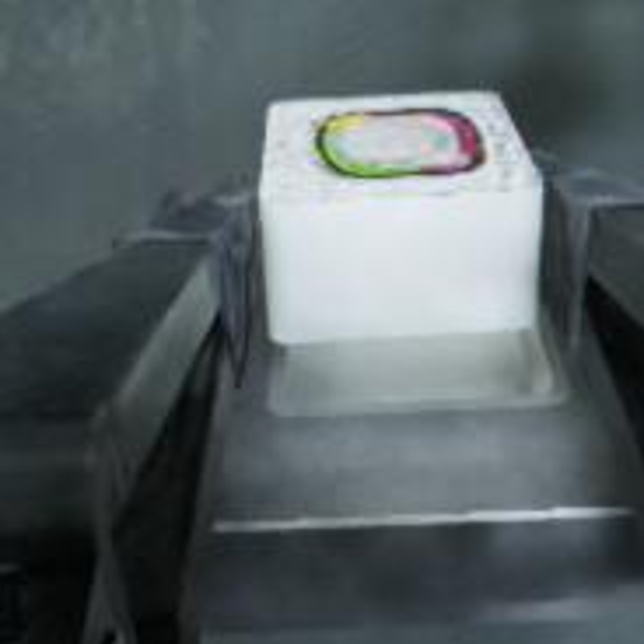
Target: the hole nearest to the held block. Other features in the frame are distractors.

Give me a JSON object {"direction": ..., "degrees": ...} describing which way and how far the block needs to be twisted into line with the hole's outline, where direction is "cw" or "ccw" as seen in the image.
{"direction": "cw", "degrees": 2}
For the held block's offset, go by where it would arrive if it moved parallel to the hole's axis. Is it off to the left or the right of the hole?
left
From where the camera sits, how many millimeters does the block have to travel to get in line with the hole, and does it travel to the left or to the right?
2.6 mm, to the right
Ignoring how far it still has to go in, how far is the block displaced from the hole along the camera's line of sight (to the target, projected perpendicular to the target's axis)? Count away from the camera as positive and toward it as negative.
-1.7 mm
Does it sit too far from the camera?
No.
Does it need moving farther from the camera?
Yes.
